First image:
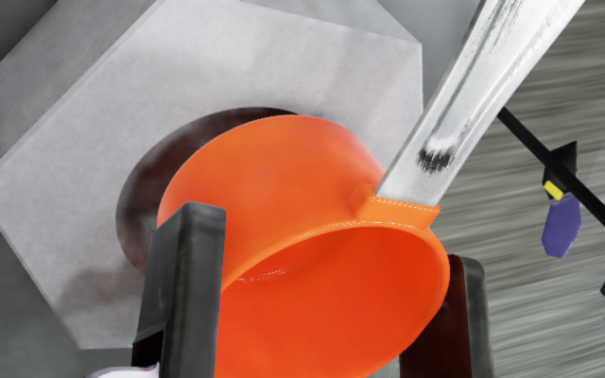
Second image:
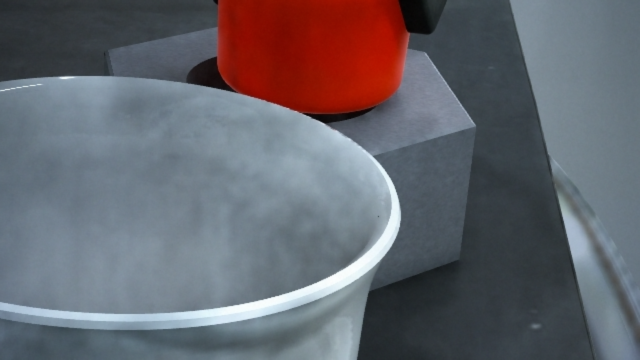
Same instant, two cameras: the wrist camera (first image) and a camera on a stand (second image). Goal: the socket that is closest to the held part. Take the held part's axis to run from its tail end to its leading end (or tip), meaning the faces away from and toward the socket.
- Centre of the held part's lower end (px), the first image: (267, 202)
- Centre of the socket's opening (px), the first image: (238, 209)
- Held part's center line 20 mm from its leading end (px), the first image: (296, 266)
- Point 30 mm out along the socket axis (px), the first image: (277, 307)
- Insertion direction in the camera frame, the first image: [-0.33, -0.60, 0.73]
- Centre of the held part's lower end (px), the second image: (308, 78)
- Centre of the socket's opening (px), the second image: (284, 85)
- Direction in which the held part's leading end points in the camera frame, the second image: [-0.09, 0.88, 0.46]
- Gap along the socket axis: 1.9 mm
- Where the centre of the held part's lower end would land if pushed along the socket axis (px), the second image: (308, 84)
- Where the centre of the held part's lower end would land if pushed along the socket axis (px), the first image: (265, 197)
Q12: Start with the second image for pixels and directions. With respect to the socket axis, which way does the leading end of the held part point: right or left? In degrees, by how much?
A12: 1 degree left
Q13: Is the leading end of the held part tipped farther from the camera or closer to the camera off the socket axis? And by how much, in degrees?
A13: 3 degrees farther
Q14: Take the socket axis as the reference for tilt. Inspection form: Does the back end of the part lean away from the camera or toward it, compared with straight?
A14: The back end leans 3° toward the camera.
